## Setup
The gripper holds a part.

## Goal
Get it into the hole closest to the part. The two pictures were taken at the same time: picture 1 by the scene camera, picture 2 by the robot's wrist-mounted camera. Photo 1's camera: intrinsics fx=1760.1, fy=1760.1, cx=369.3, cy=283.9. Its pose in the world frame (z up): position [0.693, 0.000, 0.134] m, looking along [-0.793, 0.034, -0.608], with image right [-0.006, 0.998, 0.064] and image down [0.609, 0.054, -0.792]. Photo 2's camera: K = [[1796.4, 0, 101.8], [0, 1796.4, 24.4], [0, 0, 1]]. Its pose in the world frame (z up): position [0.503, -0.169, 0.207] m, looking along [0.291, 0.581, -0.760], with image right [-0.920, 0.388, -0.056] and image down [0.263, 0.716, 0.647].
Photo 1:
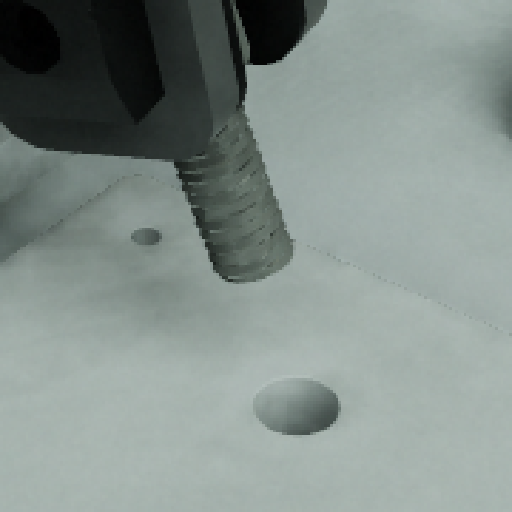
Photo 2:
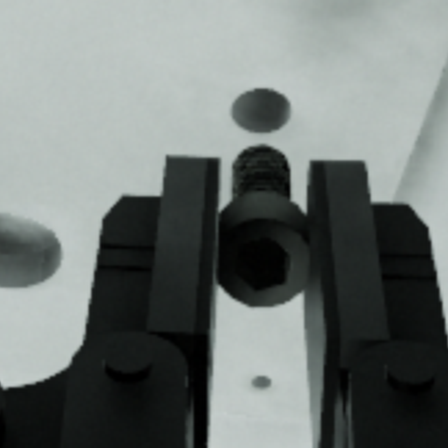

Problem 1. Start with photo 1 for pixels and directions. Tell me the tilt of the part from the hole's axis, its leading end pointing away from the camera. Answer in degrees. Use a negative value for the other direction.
-8

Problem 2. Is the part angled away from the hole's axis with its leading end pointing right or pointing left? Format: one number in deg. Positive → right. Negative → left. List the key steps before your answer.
Leading end at (254, 261)
10 mm back along its center line: (221, 171)
If it were straight, that would be at (257, 174)
The difference has a component of 36.3 px left
At about 10.89 px/mm, that's 36.3 / 10.89 = 3.3 mm
Its back end leans asin(3.3 / 10) = 19° that way, so its leading end points right
Answer: 19

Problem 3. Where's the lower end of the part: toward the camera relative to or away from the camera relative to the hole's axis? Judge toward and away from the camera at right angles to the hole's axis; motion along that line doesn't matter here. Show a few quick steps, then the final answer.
Photo 1: leading end at (254, 261), hole at (296, 405)
Photo 2: leading end at (260, 169), hole at (261, 111)
Let g be the gap along the axis, d the offset away from photo 1's camera, and s the offset to the right in photo 1
s ≈ -4.6 mm
In photo 1 it looks 13.4 mm out along the axis: 0.75 g + 0.66 d + 0.01 s = 13.4
In photo 2 it looks -0.3 mm across the axis (right is positive): 0.94 d + 0.35 s = -0.3
Solving: g = 16.7 mm, d = 1.4 mm
Answer: away

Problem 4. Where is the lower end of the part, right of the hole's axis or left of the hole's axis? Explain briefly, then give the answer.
Leading end at (254, 261), hole at (296, 405)
Gap along the axis ≈ 16.7 mm
Pushed straight in, it lands at (250, 394)
Its miss has a component of 46.0 px left
Scale that way ≈ 9.95 px/mm
Offset = 46.0 / 9.95 = 4.6 mm
Answer: left
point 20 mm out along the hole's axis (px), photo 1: (304, 244)
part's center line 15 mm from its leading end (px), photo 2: (261, 217)
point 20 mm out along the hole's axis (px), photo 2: (263, 212)
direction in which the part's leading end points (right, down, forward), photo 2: [0.07, -0.33, 0.94]
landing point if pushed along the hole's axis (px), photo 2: (259, 86)

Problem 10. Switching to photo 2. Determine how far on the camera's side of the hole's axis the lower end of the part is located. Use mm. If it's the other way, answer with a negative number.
4.8

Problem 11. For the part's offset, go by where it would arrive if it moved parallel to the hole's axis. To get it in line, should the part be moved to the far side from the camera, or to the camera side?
To the far side from the camera, 4.8 mm.
